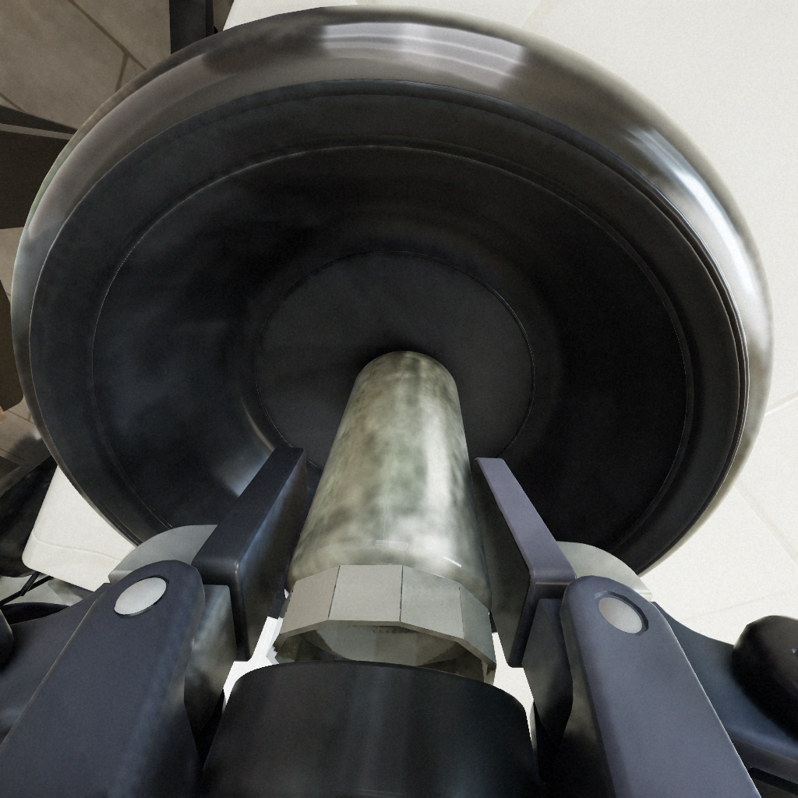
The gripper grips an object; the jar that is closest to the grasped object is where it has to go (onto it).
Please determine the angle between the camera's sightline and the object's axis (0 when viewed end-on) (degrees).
80°
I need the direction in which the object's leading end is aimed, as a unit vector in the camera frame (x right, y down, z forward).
[0.06, -0.59, 0.81]
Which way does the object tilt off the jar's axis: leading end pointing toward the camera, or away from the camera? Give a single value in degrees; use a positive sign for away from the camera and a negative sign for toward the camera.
-3
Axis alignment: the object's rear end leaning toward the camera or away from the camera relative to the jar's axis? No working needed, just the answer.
away
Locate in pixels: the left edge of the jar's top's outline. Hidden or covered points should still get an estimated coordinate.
(267, 660)
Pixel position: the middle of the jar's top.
(380, 672)
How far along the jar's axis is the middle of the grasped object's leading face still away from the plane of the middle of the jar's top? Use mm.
4.2 mm
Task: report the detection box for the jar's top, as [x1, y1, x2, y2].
[268, 619, 496, 708]
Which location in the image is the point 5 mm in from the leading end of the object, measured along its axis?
(374, 752)
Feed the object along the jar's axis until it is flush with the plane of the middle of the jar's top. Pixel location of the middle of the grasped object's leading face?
(381, 672)
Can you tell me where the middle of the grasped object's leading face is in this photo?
(378, 706)
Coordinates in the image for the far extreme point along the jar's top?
(378, 706)
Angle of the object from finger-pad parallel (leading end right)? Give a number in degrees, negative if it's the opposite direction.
3
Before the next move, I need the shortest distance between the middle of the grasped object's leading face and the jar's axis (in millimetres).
0.1 mm
